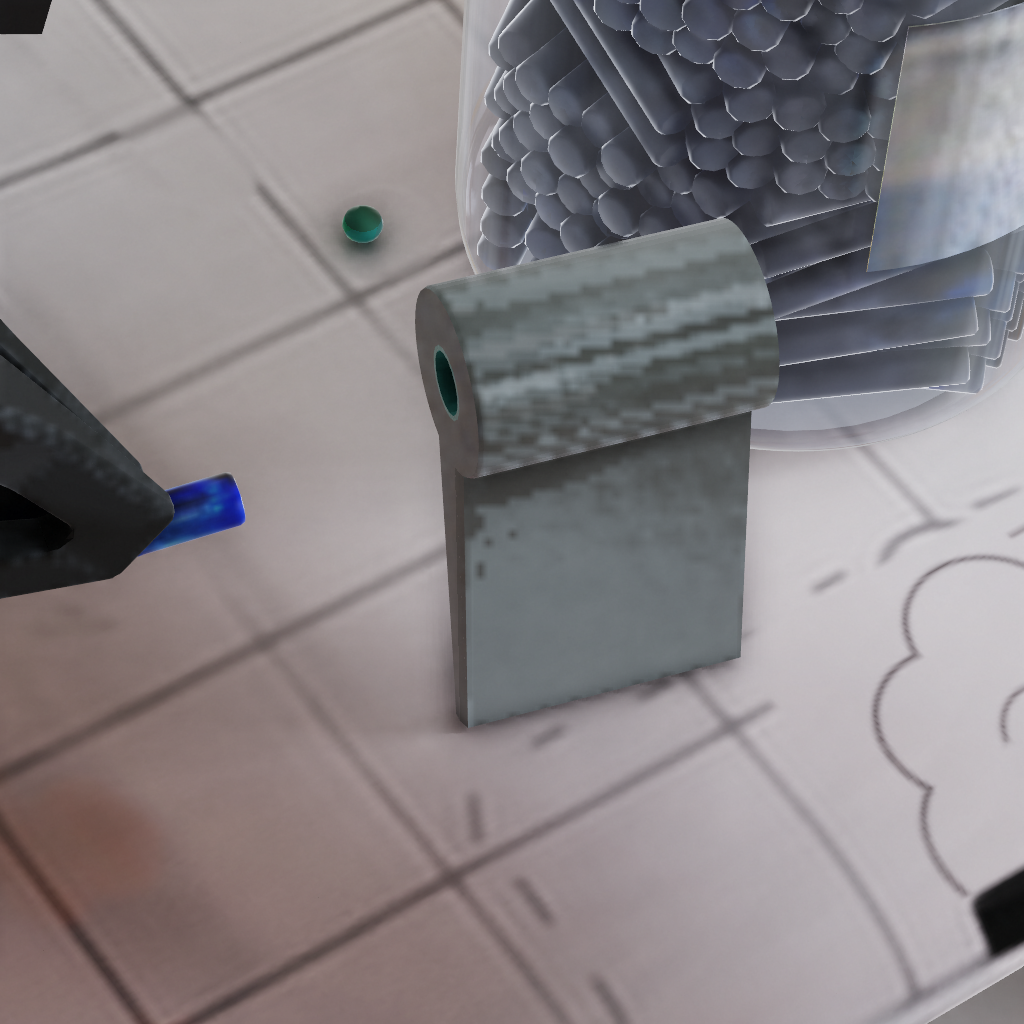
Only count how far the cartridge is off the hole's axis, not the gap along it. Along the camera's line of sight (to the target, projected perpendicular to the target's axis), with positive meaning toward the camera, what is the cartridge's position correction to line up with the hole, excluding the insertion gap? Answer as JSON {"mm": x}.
{"mm": 3.1}
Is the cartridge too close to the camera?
No.
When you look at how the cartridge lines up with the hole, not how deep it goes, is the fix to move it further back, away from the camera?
No
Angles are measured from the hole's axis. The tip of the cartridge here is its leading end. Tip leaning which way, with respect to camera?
Toward the camera.
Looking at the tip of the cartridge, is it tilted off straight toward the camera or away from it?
Toward
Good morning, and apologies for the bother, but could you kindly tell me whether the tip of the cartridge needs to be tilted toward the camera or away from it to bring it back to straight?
Away
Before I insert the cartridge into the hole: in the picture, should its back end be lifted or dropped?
Lifted
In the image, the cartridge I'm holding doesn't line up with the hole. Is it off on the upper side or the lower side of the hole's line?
lower
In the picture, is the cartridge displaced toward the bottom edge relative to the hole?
Yes
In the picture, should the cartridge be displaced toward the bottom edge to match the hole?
No
